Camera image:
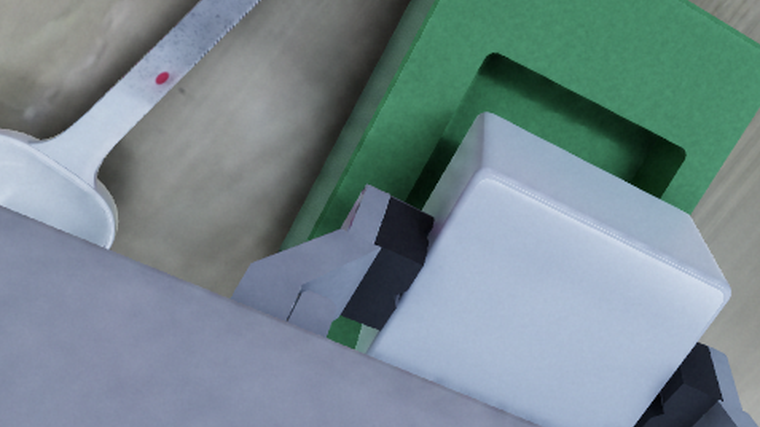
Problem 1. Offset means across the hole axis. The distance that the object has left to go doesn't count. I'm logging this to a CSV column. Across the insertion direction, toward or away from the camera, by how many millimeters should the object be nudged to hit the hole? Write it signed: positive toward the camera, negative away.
6.7

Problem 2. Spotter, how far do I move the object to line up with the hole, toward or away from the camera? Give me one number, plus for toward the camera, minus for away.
+6.7 mm

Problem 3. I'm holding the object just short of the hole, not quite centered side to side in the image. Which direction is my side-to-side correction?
Rightward.

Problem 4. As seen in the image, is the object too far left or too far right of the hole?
Too far left

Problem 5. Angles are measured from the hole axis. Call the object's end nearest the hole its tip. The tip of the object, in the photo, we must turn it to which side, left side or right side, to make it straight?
left

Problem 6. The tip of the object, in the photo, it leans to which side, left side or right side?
right

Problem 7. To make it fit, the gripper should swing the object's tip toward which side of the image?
Left
